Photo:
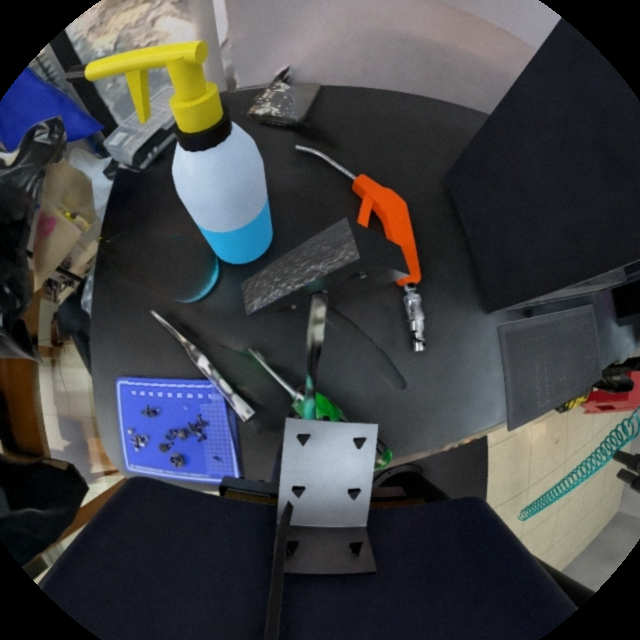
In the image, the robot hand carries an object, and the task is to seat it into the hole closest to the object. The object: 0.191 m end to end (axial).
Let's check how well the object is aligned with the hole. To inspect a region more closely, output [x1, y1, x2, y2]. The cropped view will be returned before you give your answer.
[270, 270, 370, 370]
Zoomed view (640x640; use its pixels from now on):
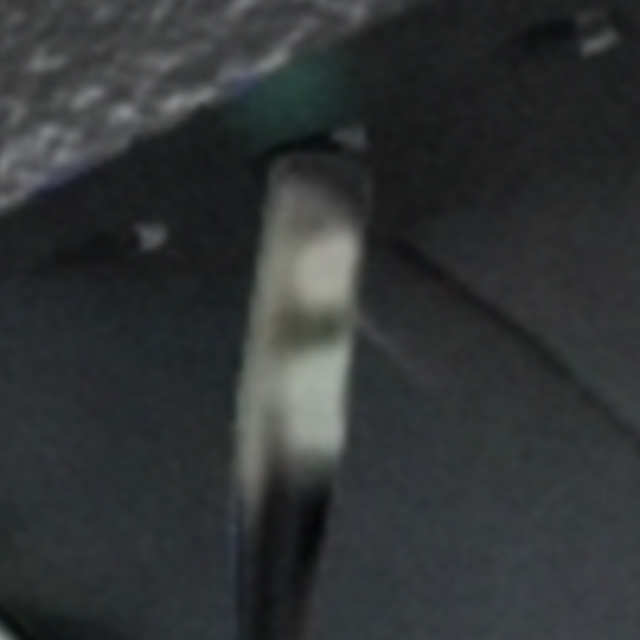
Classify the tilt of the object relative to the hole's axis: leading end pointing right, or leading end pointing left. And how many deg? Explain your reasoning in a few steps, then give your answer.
Leading end at (322, 165)
30 mm back along its center line: (286, 429)
If it were straight, that would be at (389, 424)
The difference has a component of 101.0 px left
At about 9.19 px/mm, that's 101.0 / 9.19 = 11.0 mm
Its rear end leans asin(11.0 / 30) = 22° that way, so its leading end points right
Final answer: 22° right
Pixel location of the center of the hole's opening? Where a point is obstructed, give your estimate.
(312, 152)
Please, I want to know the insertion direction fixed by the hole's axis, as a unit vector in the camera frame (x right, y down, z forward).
[-0.25, -0.96, 0.15]
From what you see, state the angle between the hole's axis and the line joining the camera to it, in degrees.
76
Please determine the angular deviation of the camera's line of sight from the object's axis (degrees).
74
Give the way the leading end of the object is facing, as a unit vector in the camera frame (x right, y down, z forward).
[0.13, -0.97, 0.19]
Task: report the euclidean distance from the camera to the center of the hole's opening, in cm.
20.2 cm
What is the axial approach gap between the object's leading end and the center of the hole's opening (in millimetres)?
4.2
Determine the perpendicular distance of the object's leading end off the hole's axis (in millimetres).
10.1
